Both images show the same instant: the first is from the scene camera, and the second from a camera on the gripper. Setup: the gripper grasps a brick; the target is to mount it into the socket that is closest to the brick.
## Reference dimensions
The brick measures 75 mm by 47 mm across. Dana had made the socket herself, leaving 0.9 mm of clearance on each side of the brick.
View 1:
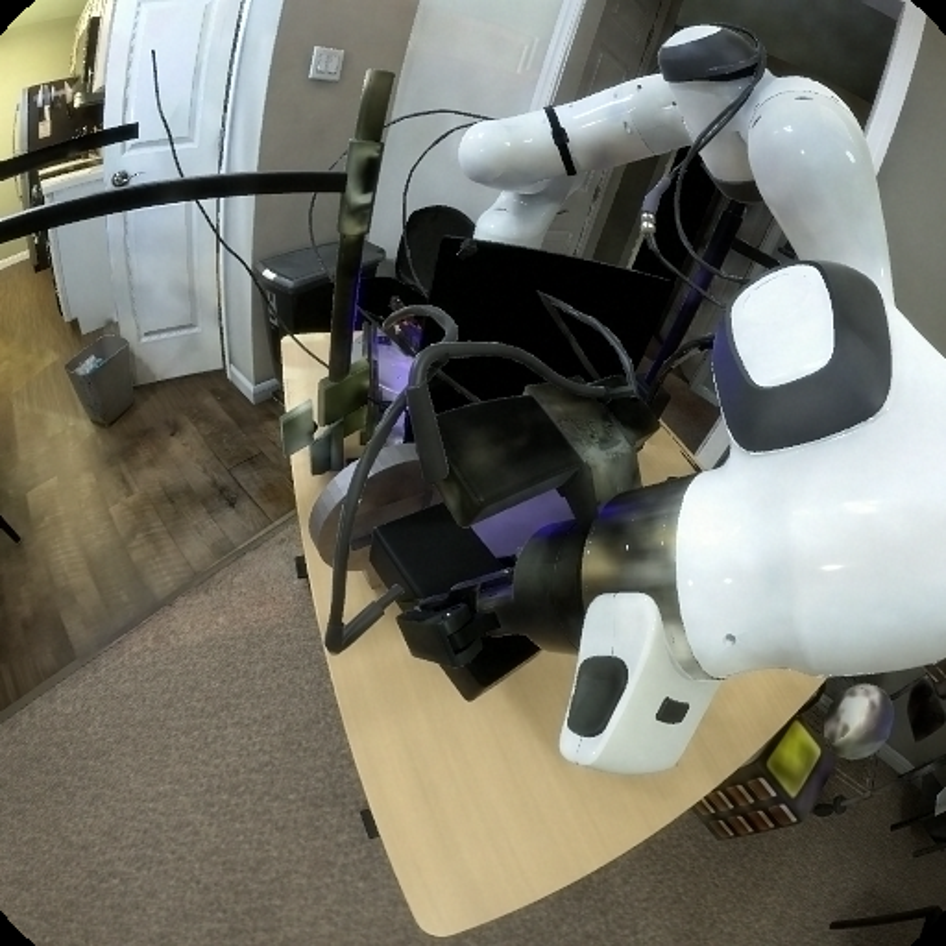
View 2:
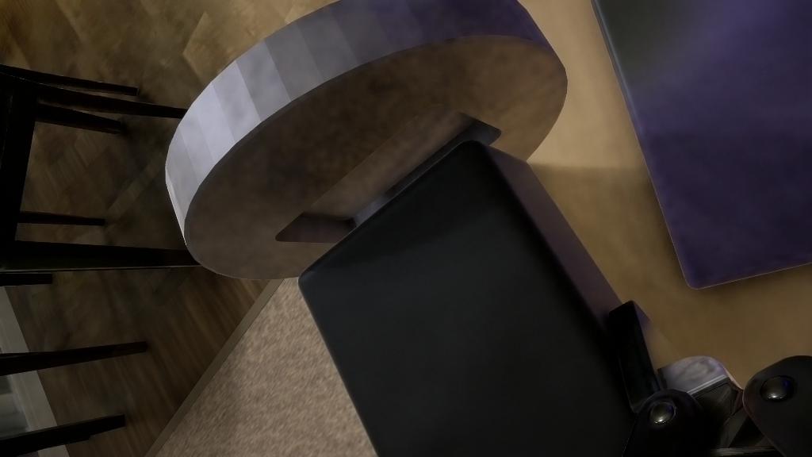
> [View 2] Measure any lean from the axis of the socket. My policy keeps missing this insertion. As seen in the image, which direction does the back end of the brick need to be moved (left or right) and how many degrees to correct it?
Left, 3 degrees
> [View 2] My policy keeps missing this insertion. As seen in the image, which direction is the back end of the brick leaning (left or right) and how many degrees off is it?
Right, 3 degrees
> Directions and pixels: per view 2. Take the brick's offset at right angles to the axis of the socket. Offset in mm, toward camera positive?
7.7 mm
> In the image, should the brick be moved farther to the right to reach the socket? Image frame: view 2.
No
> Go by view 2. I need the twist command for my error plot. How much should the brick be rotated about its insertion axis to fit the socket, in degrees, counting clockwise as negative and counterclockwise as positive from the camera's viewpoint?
3°
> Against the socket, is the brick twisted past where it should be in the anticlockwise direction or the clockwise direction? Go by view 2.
clockwise
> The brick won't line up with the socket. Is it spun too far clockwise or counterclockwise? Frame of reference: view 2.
It's spun 3° too far clockwise.
